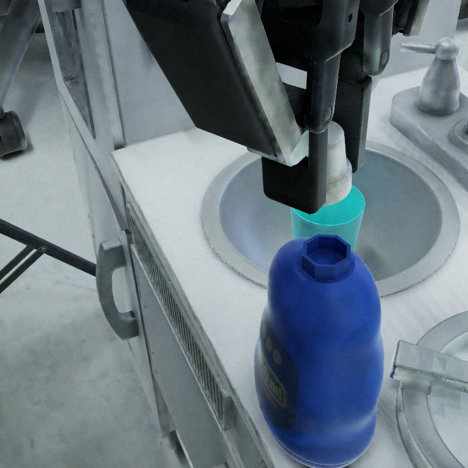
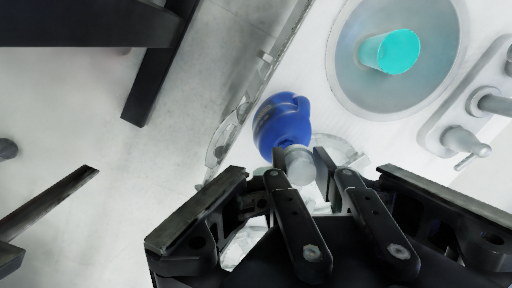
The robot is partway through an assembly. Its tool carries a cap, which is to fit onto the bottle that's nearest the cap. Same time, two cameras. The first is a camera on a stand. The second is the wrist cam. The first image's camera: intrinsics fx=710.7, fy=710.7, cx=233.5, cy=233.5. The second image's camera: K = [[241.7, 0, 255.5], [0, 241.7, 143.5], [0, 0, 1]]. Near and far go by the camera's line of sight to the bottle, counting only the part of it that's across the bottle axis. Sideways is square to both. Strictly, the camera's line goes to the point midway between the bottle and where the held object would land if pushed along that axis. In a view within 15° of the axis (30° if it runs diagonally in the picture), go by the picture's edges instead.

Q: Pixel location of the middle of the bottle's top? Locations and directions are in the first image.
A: (326, 250)
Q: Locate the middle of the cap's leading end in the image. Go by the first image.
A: (317, 186)
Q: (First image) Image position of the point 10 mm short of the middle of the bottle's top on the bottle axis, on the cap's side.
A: (328, 230)
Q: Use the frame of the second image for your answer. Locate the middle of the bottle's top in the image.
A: (288, 152)
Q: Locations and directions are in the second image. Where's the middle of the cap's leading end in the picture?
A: (296, 159)
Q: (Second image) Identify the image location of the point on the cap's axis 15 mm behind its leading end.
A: (299, 168)
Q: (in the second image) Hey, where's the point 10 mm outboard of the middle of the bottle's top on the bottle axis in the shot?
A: (290, 157)
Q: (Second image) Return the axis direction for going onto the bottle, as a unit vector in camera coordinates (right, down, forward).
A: [-0.03, -0.37, 0.93]
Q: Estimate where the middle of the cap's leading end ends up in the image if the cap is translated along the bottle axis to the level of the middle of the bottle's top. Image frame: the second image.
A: (290, 145)
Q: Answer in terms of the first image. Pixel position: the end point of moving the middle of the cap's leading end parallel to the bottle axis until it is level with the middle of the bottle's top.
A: (314, 242)
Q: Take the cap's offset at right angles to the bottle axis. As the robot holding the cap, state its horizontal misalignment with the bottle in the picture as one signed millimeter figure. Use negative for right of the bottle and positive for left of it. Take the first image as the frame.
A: +5.1 mm
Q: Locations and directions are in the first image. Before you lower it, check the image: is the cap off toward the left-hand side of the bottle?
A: Yes
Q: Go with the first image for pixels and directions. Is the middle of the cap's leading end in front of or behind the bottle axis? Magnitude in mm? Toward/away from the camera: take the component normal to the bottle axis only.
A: Behind, 4.2 mm
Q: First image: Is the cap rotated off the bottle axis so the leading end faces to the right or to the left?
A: Right
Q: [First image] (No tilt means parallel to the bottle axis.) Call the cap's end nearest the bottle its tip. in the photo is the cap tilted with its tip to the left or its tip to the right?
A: right
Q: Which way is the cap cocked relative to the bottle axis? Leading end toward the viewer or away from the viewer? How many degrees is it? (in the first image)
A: Toward, 1°
